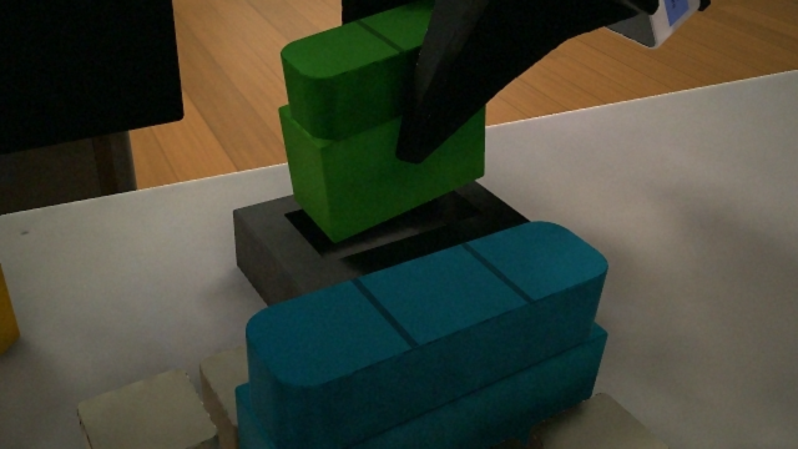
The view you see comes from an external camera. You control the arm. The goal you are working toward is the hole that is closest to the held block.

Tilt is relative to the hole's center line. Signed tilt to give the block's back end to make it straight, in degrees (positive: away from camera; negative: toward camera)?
+7.1°

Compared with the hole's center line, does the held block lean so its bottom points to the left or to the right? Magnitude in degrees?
6.3° right

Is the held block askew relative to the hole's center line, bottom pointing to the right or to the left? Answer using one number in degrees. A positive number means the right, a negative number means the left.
6.3
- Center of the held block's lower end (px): (390, 187)
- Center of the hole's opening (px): (385, 213)
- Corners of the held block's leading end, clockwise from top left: (293, 199), (437, 139), (485, 176), (334, 244)
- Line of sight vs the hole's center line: 57.8°
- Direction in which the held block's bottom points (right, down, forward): [0.05, 0.76, 0.64]
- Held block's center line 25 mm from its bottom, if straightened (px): (394, 123)
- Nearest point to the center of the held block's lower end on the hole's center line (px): (386, 184)
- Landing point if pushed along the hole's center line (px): (388, 216)
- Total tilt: 9.5°
